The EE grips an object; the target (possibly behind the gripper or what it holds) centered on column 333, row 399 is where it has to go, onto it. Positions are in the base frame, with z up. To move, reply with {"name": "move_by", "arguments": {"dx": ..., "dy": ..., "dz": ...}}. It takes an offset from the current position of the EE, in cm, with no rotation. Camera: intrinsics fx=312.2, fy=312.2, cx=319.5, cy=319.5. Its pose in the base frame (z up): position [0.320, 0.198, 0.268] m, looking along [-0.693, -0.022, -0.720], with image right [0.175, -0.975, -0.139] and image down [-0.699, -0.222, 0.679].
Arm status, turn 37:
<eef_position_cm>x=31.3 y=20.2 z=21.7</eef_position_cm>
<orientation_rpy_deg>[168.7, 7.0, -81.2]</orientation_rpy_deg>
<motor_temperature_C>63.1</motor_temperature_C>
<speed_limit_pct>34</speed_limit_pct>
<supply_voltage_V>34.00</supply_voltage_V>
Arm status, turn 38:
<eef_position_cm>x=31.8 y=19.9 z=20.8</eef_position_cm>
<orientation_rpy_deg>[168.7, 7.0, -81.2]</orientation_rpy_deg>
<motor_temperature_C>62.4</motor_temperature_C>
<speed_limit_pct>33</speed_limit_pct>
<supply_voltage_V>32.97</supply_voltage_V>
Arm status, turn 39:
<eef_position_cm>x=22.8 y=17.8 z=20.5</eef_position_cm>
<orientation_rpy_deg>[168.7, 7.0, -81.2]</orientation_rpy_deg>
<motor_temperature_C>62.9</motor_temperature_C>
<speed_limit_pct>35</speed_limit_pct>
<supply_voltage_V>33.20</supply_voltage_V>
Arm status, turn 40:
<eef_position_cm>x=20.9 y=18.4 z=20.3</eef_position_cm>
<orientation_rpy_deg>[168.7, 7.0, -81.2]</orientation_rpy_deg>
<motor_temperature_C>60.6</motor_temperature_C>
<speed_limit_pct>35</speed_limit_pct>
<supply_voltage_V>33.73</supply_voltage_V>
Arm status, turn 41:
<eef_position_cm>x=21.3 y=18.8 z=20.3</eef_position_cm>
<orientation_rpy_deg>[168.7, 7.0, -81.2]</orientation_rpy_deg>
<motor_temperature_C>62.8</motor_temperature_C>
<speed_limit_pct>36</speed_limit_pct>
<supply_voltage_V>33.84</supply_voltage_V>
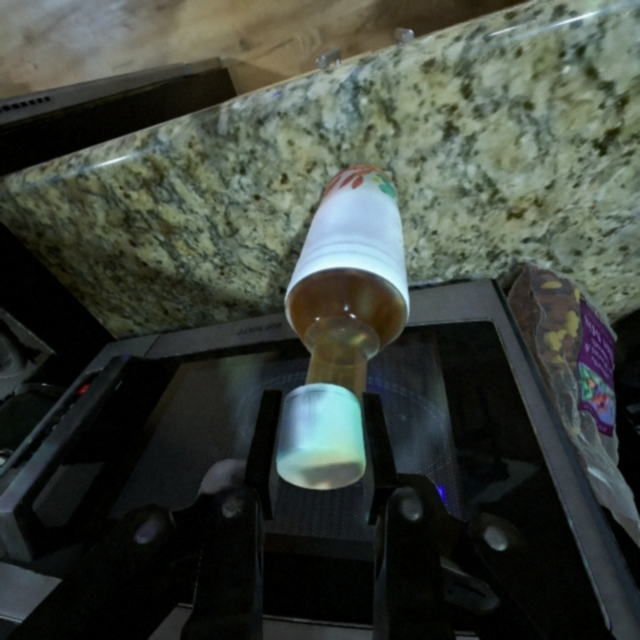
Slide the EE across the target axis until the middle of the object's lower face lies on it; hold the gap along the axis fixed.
{"name": "move_by", "arguments": {"dx": 0.0, "dy": -0.4, "dz": 0.0}}
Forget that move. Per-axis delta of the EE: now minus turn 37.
x=-10.0 y=-1.4 z=-1.4
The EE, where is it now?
x=21.3 y=18.8 z=20.3
